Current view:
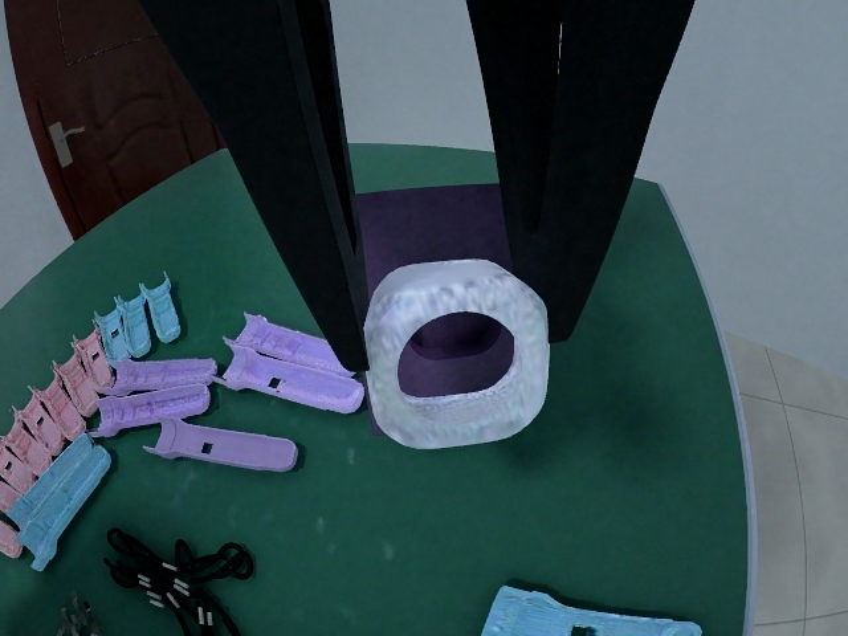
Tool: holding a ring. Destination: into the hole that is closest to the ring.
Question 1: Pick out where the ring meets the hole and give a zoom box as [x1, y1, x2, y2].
[290, 170, 590, 470]
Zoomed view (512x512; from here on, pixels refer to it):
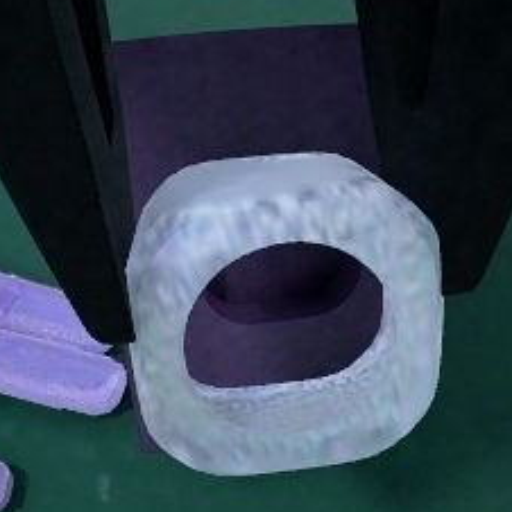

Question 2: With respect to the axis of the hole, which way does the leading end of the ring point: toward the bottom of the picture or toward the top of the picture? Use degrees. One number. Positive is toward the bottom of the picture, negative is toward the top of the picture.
-1

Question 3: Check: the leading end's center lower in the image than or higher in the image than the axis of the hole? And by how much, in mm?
8.3 mm higher

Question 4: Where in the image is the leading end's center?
(270, 282)

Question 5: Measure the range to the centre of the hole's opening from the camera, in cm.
10.8 cm

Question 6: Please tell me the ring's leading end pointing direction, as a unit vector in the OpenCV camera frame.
[-0.06, -0.31, 0.95]

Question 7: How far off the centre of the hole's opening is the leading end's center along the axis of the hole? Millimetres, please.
41.8 mm

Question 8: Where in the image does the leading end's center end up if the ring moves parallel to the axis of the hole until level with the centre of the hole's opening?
(222, 197)
